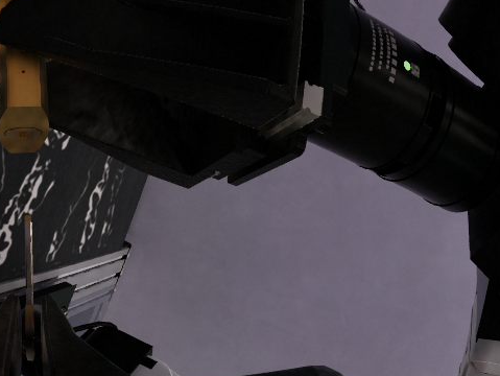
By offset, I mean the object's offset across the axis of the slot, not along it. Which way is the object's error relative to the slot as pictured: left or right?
Right

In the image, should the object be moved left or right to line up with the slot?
Left

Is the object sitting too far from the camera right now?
No

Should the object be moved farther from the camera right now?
Yes

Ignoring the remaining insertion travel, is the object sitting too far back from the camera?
No.

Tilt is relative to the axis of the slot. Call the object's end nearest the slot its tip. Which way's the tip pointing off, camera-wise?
Toward the camera.

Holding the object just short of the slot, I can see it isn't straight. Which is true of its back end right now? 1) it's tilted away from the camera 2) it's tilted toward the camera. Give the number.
1
